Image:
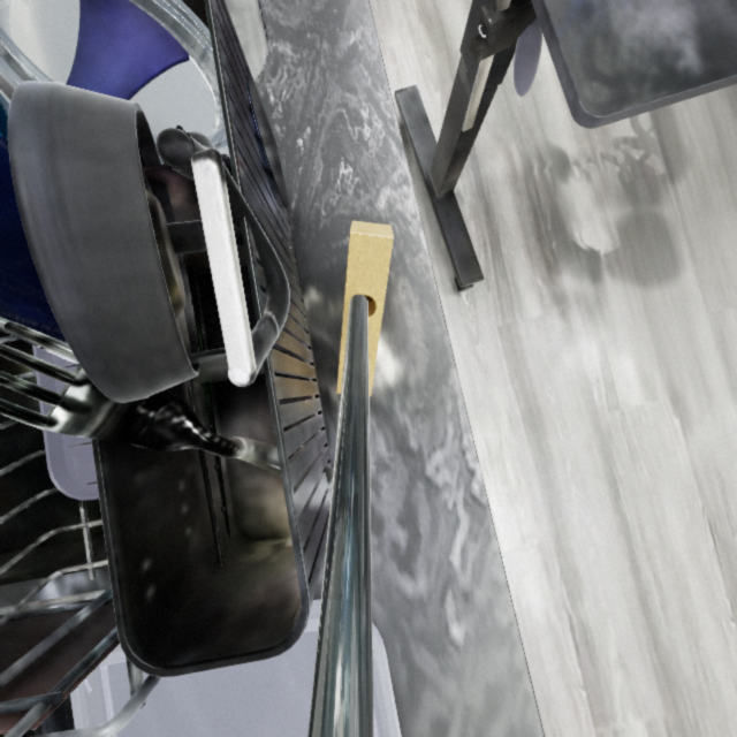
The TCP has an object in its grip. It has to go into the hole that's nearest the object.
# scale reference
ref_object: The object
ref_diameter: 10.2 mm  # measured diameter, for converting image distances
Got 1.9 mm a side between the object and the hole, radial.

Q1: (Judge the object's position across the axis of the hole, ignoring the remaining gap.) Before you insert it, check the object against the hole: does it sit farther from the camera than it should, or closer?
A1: Closer
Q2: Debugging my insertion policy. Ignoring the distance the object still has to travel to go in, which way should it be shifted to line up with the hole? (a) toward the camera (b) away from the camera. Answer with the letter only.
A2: b
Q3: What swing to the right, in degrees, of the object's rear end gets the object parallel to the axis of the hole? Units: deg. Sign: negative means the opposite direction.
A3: -1
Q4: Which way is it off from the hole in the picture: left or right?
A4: Left
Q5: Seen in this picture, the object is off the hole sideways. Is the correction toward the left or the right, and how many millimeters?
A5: Toward the right, 3.1 mm
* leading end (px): (358, 302)
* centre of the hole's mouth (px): (364, 306)
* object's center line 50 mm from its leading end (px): (357, 344)
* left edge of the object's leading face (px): (349, 302)
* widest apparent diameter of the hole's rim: 24 px
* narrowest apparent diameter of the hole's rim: 23 px
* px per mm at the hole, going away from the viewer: 1.6
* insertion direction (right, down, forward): [0.00, -0.52, 0.86]
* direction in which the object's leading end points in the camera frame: [-0.01, -0.53, 0.85]
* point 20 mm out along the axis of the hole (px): (363, 320)
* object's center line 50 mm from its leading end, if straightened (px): (355, 343)
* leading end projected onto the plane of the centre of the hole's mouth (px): (358, 300)
